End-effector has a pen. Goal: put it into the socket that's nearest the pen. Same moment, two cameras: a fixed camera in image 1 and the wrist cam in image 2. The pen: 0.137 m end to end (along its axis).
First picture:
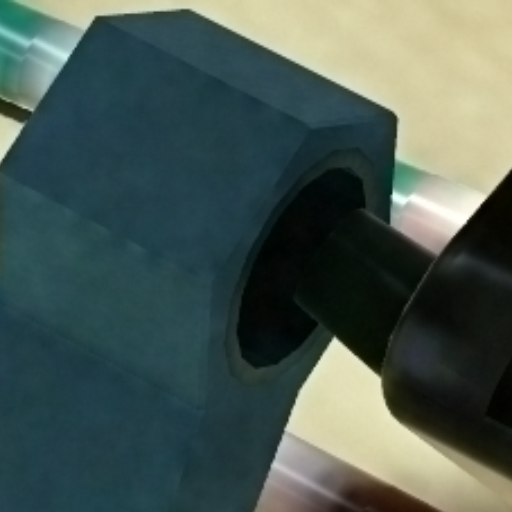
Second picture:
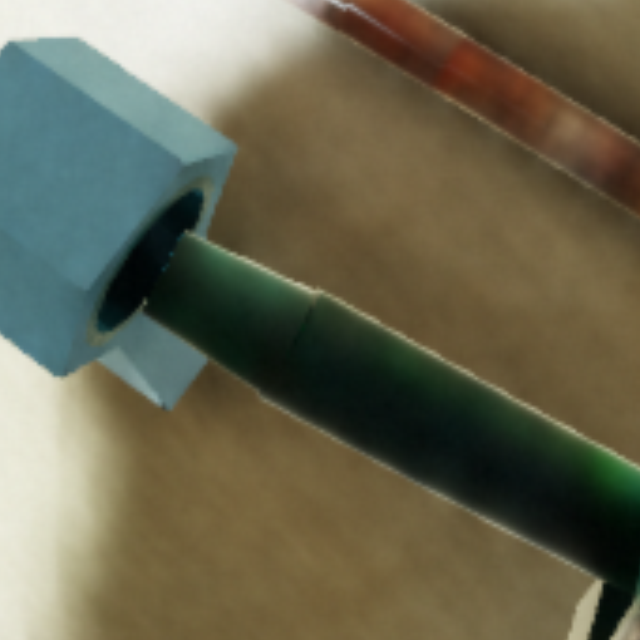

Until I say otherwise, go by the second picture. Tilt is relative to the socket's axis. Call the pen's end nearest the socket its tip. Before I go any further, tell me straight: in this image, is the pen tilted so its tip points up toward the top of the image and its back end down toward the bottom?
No
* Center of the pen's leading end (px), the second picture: (161, 270)
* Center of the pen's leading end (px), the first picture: (327, 254)
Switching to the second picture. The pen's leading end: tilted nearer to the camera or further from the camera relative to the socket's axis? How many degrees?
Nearer, 13 degrees
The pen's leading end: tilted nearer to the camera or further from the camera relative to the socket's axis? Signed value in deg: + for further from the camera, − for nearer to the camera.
-13
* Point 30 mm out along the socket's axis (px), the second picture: (409, 442)
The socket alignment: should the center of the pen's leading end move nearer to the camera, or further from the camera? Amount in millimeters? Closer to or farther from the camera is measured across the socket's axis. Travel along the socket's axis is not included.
Further, 2 mm
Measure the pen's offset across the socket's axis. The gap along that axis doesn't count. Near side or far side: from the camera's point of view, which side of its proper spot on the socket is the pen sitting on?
Near side
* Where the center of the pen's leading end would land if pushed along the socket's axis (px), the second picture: (146, 259)
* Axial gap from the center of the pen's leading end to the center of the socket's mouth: 2 mm
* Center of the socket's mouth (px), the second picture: (151, 261)
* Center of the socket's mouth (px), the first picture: (301, 268)
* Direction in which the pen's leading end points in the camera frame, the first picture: [-0.77, -0.60, 0.22]
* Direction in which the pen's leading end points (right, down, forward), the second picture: [-0.87, -0.50, -0.02]
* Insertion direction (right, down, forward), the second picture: [-0.81, -0.54, 0.21]
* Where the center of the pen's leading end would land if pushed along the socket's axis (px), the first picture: (308, 244)
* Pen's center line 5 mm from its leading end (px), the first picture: (377, 291)
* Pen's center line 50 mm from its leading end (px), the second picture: (604, 515)
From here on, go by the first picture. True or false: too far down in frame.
False
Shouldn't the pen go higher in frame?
No
